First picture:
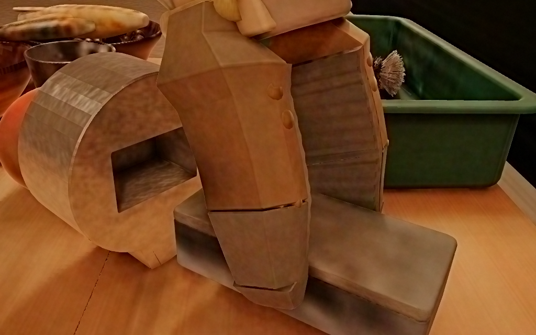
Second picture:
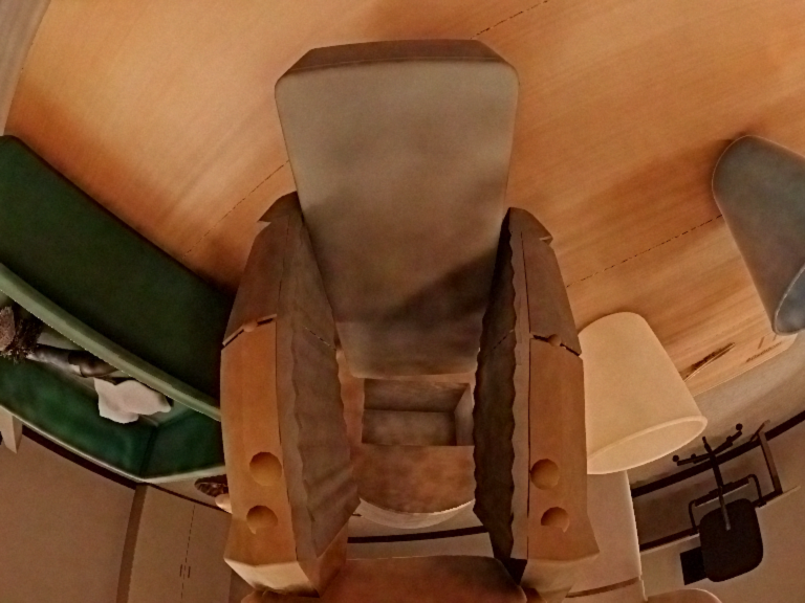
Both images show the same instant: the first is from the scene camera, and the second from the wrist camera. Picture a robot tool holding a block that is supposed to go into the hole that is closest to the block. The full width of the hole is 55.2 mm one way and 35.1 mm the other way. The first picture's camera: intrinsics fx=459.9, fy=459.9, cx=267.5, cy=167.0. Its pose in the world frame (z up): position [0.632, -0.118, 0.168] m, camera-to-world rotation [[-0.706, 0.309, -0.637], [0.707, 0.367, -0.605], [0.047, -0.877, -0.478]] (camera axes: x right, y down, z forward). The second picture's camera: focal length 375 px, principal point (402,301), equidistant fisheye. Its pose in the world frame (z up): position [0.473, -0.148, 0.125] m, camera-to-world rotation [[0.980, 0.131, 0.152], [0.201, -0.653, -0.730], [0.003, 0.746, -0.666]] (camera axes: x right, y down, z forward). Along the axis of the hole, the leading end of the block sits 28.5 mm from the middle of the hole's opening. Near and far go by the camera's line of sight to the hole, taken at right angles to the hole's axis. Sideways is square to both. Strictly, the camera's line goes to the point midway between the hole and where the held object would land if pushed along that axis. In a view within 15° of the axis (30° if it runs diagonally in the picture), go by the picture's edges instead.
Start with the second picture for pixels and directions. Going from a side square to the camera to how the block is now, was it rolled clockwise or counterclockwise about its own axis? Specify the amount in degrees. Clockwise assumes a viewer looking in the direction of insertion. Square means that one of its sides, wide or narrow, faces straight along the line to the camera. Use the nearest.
0°

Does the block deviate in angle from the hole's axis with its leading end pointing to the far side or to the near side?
Far side

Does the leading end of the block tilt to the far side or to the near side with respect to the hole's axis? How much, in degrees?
Far side, 3°

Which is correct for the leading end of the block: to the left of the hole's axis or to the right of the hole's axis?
Left

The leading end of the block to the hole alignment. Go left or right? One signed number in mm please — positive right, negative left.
11.3

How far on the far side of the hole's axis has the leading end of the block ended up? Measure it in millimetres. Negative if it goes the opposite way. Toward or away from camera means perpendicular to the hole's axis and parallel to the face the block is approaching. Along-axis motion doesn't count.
17.5

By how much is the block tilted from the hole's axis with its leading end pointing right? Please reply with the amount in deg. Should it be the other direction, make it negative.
8

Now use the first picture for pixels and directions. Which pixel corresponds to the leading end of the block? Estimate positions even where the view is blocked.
(204,211)

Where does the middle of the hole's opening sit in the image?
(158,165)

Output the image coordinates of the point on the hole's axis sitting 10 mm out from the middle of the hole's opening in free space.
(170,171)

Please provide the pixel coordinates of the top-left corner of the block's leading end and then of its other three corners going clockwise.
(170,208), (231,165), (232,214), (175,262)

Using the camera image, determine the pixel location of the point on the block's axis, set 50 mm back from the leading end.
(286,243)

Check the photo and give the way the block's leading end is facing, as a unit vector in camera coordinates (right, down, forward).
[-0.86, -0.27, 0.43]

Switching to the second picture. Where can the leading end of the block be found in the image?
(411,345)

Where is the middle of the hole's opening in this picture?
(418,412)

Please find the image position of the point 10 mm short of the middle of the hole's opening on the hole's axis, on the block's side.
(421,403)

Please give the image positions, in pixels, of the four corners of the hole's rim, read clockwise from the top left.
(364,378), (469,383), (476,445), (360,443)

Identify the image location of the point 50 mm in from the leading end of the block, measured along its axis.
(407,264)

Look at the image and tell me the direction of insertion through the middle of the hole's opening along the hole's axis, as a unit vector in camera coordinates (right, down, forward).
[-0.10, 0.66, 0.74]

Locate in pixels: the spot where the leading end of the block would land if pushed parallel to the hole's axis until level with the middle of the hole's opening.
(404,377)

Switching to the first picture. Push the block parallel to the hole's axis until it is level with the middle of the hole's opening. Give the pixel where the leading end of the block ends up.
(170,192)

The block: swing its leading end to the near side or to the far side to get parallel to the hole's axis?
Far side

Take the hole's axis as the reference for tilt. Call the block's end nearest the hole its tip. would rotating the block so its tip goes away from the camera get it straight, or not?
yes
